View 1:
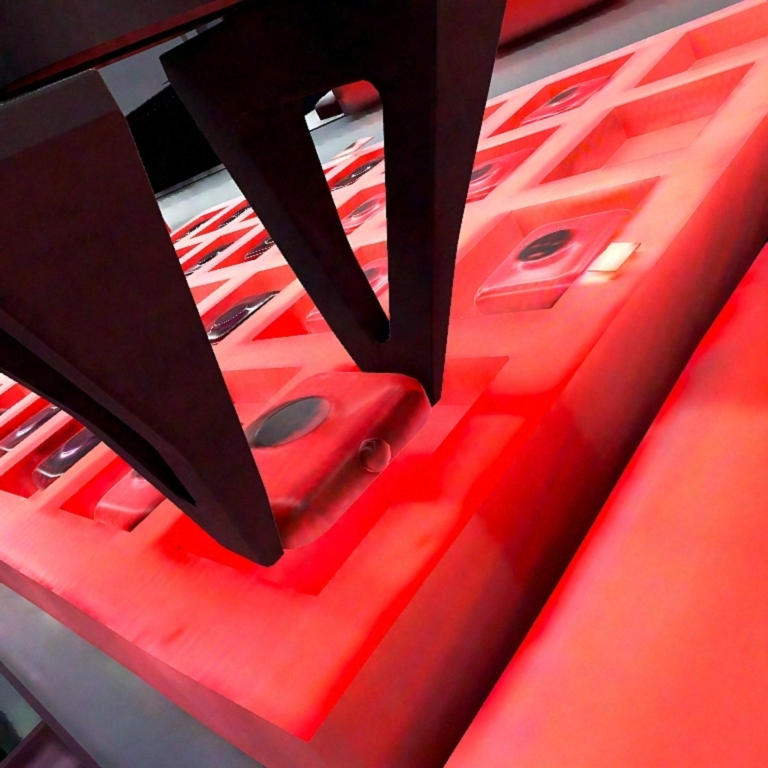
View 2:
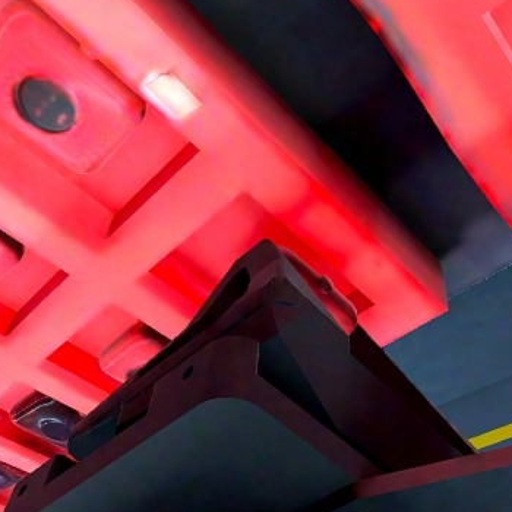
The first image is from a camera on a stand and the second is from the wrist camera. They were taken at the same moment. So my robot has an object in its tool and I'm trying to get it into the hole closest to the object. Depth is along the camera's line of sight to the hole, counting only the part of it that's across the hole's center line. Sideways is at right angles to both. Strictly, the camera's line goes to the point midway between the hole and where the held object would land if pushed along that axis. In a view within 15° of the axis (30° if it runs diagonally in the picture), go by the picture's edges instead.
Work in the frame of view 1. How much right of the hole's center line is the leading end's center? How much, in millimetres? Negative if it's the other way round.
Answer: -5.2
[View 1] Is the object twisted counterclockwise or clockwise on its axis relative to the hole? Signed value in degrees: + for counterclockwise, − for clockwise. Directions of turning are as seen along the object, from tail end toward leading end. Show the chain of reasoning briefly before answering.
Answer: Across its leading end, its midline runs from (240, 542) to (382, 401)
Matched to the hole, that would run from (239, 541) to (384, 401)
So it's rolled about 1° counterclockwise
Answer: 1
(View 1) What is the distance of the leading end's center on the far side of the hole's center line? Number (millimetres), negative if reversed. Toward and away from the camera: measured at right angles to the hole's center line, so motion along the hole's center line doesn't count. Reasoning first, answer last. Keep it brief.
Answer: View 1: leading end at (317, 465), hole at (342, 452)
View 2: leading end at (285, 303), hole at (263, 287)
Let g be the gap along the axis, d the offset away from view 1's camera, and s the offset to the right in view 1
s ≈ -5.2 mm
In view 1 it looks 0.5 mm out along the axis: 0.89 g + 0.46 d + 0.01 s = 0.5
In view 2 it looks 8.2 mm across the axis (right is positive): -0.92 d - 0.4 s = 8.2
Solving: g = 4.1 mm, d = -6.7 mm
Answer: -6.7
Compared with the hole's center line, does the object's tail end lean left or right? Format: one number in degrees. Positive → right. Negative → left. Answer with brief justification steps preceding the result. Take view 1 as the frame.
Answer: Leading end at (317, 465)
10 mm back along its center line: (294, 423)
If it were straight, that would be at (290, 425)
The difference has a component of 4.7 px right
At about 5.54 px/mm, that's 4.7 / 5.54 = 0.8 mm
Its tail end leans asin(0.8 / 10) = 5° that way, so its leading end points left
Answer: 5
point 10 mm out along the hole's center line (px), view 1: (316, 414)
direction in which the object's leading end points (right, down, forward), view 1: [0.38, 0.82, 0.42]
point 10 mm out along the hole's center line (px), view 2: (260, 308)
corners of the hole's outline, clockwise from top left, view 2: (147, 270), (244, 188), (376, 304), (277, 362)
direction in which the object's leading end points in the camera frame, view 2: [0.05, -0.65, 0.76]
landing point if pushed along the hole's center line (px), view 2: (286, 295)
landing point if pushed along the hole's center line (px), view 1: (328, 481)
